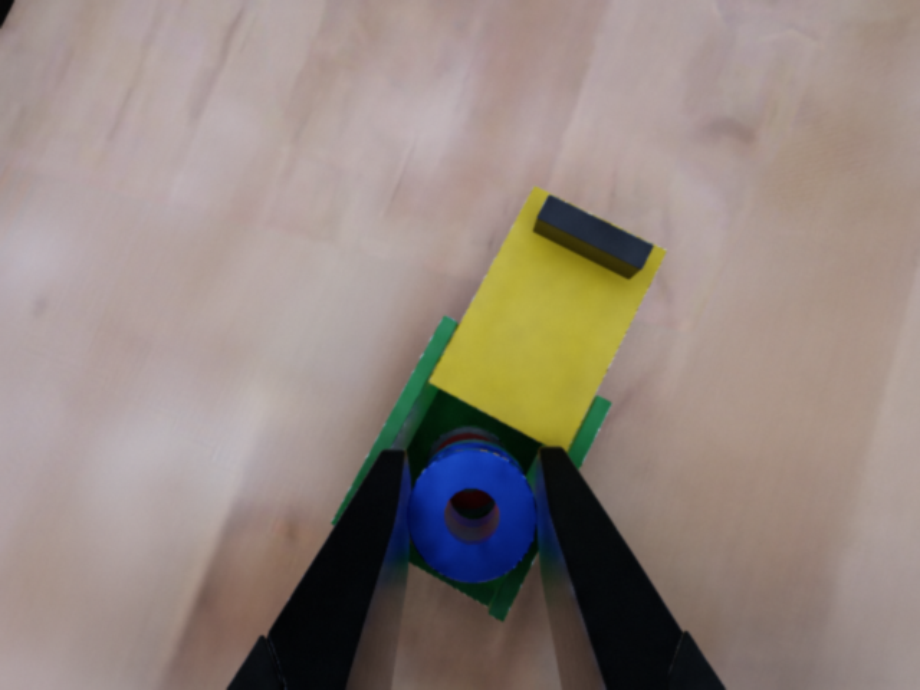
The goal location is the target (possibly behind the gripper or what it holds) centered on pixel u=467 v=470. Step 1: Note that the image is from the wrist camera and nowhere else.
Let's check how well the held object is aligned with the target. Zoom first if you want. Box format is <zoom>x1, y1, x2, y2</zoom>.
<zoom>350, 400, 560, 610</zoom>
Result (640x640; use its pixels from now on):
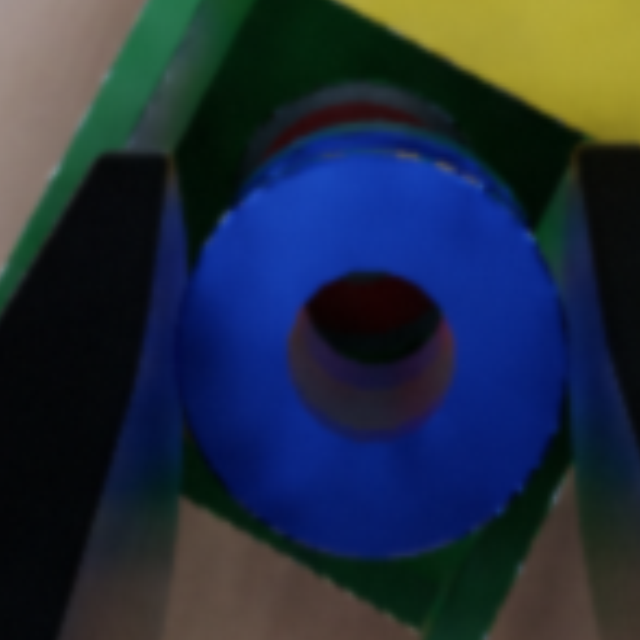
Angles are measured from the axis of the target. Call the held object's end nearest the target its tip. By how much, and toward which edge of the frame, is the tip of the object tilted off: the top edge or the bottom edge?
4° toward the top edge
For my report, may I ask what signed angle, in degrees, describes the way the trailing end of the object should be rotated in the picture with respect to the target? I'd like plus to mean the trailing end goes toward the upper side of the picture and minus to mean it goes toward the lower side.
+4°
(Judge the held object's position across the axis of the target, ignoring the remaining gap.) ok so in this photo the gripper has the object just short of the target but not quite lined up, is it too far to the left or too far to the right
too far to the right
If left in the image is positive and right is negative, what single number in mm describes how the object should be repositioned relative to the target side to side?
+1.2 mm
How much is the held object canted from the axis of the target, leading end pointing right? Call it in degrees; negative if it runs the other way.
+1
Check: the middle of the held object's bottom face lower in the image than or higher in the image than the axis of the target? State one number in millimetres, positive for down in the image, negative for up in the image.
+2.3
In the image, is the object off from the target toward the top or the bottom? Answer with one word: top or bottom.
bottom
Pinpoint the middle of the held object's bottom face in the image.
(375, 291)
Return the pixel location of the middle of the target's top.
(359, 217)
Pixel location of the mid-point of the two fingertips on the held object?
(372, 188)
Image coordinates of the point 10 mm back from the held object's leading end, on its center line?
(372, 335)
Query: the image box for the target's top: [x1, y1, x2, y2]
[224, 80, 494, 356]
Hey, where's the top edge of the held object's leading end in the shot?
(374, 120)
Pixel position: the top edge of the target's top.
(358, 79)
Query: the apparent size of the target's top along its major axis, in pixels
278 px
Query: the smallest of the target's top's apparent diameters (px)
268 px
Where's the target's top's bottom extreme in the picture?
(359, 358)
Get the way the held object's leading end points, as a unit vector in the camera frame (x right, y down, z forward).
[0.04, 0.06, 1.00]
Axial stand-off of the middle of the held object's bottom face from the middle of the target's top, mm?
Unclear when looking along the axis: roughly 14 to 27 mm. A side view would settle it.
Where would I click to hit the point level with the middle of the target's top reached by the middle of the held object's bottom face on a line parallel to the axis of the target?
(376, 250)
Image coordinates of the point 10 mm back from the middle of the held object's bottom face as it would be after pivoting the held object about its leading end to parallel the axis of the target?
(374, 322)
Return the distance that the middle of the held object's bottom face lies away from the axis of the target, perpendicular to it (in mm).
2.6 mm
